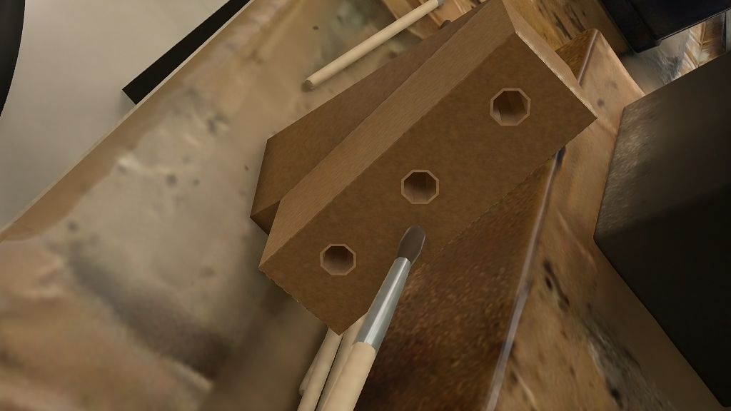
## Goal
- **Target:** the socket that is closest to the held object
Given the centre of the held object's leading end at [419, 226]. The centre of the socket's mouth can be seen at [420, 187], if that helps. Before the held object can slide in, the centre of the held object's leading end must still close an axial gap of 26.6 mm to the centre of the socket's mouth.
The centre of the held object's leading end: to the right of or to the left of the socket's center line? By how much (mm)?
0 mm
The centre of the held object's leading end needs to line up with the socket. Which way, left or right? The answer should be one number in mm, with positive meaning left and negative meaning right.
0
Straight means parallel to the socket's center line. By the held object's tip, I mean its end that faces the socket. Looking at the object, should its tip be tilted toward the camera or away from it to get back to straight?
away
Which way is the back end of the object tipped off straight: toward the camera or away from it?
The back end is tipped away from the camera.
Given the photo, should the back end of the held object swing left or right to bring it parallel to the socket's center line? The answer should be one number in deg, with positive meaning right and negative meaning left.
+14.5
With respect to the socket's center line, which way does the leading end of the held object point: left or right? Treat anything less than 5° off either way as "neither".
Right
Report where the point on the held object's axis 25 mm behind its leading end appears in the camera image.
[395, 279]
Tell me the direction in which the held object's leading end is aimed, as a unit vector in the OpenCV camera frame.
[0.29, -0.53, 0.79]
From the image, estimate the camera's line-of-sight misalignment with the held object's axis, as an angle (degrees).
37.1
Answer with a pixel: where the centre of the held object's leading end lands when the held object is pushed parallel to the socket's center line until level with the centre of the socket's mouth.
[419, 187]
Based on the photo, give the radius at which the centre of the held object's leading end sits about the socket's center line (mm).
0
